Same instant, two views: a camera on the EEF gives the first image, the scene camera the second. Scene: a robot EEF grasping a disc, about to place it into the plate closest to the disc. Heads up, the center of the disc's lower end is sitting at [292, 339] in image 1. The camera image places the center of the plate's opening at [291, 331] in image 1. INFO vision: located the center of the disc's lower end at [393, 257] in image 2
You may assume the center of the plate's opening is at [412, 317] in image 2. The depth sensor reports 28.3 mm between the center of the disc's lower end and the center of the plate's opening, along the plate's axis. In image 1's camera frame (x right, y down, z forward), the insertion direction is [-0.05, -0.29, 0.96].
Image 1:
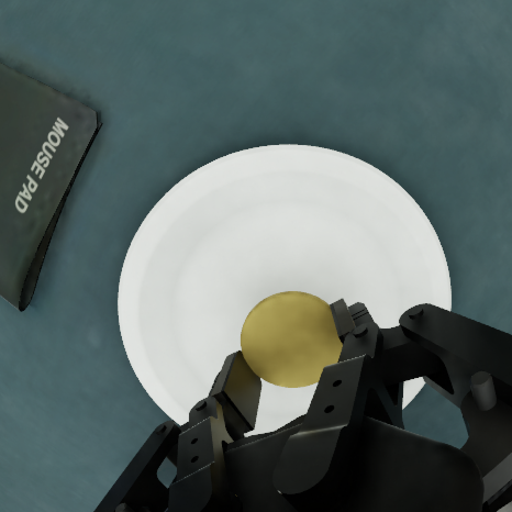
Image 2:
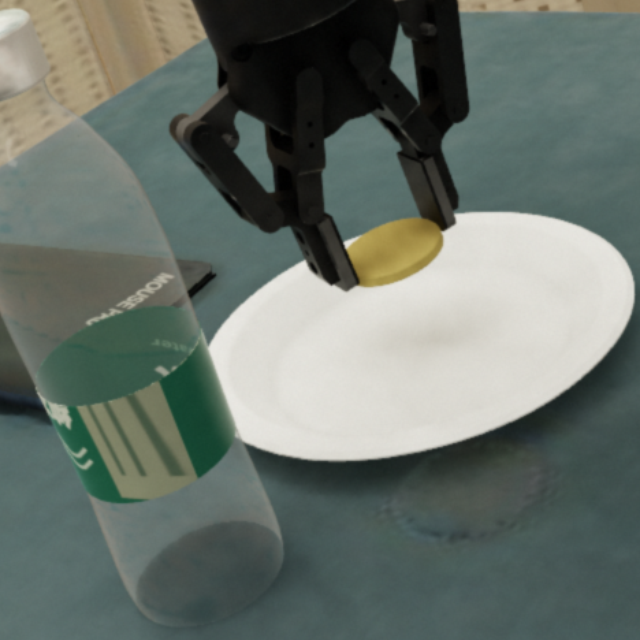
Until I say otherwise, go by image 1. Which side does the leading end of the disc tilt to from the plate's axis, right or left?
Right
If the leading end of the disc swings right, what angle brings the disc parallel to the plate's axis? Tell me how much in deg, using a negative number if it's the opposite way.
-6
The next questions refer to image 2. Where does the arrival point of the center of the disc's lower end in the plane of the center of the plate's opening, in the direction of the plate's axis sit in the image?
[408, 309]
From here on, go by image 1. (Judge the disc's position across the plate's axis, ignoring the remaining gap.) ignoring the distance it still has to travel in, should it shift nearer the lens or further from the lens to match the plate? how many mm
further from the lens, 8 mm
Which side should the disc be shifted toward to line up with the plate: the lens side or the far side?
the far side
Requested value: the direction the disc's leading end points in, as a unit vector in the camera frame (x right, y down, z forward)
[0.05, -0.30, 0.95]
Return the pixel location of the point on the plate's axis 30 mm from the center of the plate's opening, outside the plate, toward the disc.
[296, 356]
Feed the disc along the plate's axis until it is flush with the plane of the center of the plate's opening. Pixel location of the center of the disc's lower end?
[288, 317]
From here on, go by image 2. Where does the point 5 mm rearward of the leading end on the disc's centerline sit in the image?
[390, 248]
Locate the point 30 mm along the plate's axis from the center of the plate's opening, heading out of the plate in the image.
[396, 261]
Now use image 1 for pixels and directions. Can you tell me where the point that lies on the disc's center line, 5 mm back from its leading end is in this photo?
[292, 344]
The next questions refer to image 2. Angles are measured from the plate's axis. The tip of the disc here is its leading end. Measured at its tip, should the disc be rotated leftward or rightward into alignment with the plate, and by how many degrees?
Leftward, 6°
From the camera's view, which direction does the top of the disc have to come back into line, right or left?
Right
